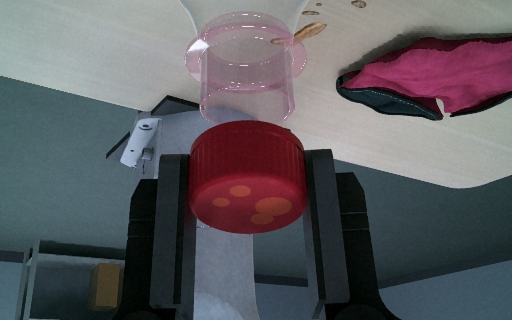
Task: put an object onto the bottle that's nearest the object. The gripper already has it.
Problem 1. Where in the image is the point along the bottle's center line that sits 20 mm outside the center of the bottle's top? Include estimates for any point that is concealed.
[247, 182]

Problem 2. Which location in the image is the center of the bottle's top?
[247, 110]

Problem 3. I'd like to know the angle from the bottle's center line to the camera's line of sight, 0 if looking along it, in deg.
62

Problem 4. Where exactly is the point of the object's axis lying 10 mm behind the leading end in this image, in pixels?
[247, 188]

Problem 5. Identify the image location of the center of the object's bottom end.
[247, 155]

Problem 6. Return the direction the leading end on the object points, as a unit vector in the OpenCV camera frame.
[-0.01, -0.82, 0.57]

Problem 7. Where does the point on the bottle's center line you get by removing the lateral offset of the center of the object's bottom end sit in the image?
[247, 150]

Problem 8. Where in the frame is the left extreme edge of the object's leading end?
[190, 155]

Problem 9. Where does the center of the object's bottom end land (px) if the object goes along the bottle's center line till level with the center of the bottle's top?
[247, 116]

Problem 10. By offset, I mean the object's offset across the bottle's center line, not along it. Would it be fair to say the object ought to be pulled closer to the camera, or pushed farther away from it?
pulled

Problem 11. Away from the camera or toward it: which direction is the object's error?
Away from the camera.

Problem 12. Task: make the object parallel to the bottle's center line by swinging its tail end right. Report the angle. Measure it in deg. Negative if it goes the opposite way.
0

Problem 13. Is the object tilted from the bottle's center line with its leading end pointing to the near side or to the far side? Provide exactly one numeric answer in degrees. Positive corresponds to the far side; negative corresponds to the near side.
13

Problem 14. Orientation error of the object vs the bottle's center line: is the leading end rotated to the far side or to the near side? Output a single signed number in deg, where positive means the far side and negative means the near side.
13

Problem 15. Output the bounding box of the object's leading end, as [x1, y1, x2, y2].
[190, 119, 304, 186]
